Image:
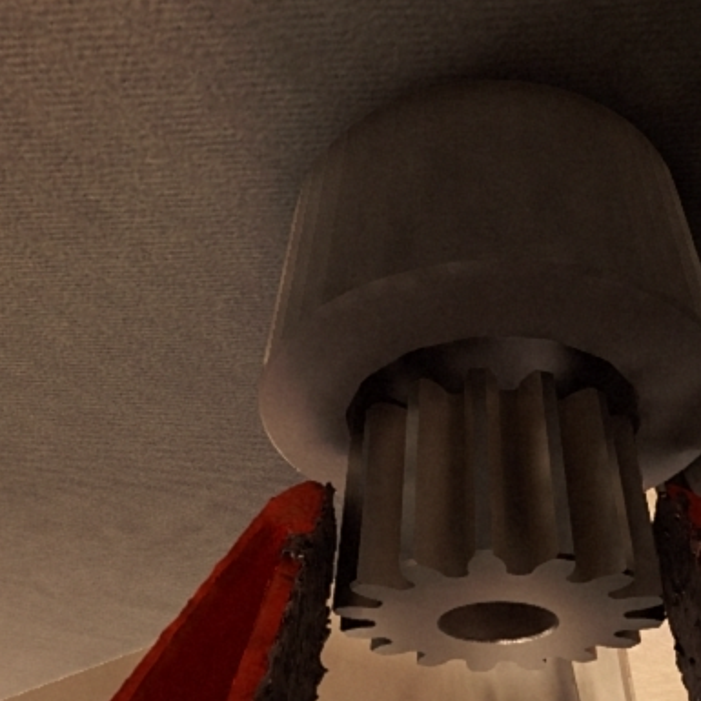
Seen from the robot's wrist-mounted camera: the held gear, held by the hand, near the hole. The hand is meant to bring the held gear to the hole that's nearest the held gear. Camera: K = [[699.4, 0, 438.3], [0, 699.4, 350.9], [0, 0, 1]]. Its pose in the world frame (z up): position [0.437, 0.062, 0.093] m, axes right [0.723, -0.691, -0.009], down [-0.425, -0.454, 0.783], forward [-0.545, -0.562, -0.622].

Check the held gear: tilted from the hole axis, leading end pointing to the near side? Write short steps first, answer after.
Leading end at (491, 452)
20 mm back along its center line: (496, 581)
If it were straight, that would be at (496, 582)
The difference has a component of 1.6 px to the near side
At about 2.72 px/mm, that's 1.6 / 2.72 = 0.6 mm
Its tail end leans asin(0.6 / 20) = 2° that way, so its leading end points to the far side
Final answer: No
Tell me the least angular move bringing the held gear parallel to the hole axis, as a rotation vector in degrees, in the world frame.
[1, -1, 0]
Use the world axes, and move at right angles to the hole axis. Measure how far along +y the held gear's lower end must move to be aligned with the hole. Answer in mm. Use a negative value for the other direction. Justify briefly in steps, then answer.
Move right ≈ 0.3 mm, along [0.78, -0.63, 0.00]
Move to the far side ≈ -3.4 mm, along [-0.63, -0.78, 0.00]
y: 0.3 × -0.63 + -3.4 × -0.78 = 2.5 mm
Final answer: 2.5
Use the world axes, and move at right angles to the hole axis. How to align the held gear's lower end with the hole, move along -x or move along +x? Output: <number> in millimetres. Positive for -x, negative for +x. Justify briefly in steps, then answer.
Move right ≈ 0.3 mm, along [0.78, -0.63, 0.00]
Move to the far side ≈ -3.4 mm, along [-0.63, -0.78, 0.00]
x: 0.3 × 0.78 + -3.4 × -0.63 = 2.4 mm
Final answer: -2.4
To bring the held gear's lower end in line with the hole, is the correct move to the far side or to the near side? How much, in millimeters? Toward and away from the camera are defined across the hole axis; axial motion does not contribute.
3.4 mm to the near side
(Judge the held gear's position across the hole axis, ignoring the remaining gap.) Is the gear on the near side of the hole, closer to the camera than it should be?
No
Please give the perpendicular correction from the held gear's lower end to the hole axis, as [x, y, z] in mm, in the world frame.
[2.4, 2.4, 0.0]
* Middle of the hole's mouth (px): (492, 428)
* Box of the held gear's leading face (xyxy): [351, 364, 633, 516]
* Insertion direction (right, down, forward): [0.01, -0.78, 0.62]
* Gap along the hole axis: 2.0 mm
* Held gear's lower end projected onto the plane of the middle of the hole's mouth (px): (490, 440)
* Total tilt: 2 degrees
